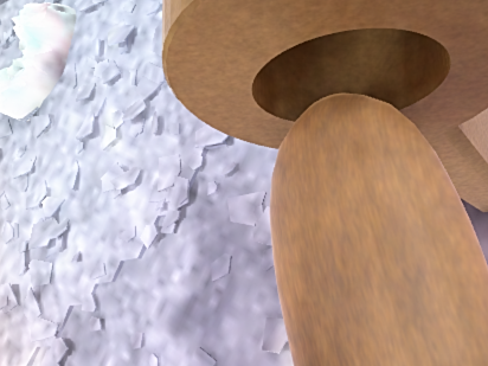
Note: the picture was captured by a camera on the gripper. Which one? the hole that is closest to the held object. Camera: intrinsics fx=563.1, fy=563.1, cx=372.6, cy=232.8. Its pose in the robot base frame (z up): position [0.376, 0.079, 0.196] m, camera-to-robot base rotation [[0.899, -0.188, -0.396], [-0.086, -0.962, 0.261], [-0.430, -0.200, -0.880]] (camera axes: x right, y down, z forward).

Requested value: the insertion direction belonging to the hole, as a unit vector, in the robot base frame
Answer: [0.00, 1.00, 0.00]
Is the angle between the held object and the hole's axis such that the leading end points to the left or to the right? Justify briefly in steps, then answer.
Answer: Leading end at (329, 105)
30 mm back along its center line: (382, 285)
If it were straight, that would be at (343, 297)
The difference has a component of 39.3 px to the right
At about 7.19 px/mm, that's 39.3 / 7.19 = 5.5 mm
Its rear end leans asin(5.5 / 30) = 11° that way, so its leading end points to the left
So: left
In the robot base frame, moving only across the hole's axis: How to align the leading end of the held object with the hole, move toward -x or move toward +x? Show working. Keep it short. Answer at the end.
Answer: Move to the right ≈ 3.4 mm, along [0.89, 0.00, -0.45]
Move away from the viewer ≈ -2.0 mm, along [-0.45, 0.00, -0.89]
x: 3.4 × 0.89 + -2.0 × -0.45 = 3.9 mm
So: +x
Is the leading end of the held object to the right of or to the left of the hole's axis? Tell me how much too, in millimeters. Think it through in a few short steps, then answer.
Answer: Leading end at (329, 105), hole at (349, 83)
Gap along the axis ≈ 2.4 mm
Pushed straight in, it lands at (328, 91)
Its miss has a component of 22.1 px to the left
Scale that way ≈ 6.47 px/mm
Offset = 22.1 / 6.47 = 3.4 mm
So: left, 3.4 mm
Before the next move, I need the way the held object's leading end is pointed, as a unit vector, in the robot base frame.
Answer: [-0.21, 0.98, 0.00]
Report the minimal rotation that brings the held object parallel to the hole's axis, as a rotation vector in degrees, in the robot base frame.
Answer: [0, 0, -12]
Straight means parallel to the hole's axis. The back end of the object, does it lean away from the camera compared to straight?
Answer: No
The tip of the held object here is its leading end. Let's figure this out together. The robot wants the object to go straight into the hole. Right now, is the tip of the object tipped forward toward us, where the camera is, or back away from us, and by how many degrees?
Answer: Back away from us, 6 degrees.
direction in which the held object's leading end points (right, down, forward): [-0.27, -0.90, 0.34]
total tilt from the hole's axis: 12°
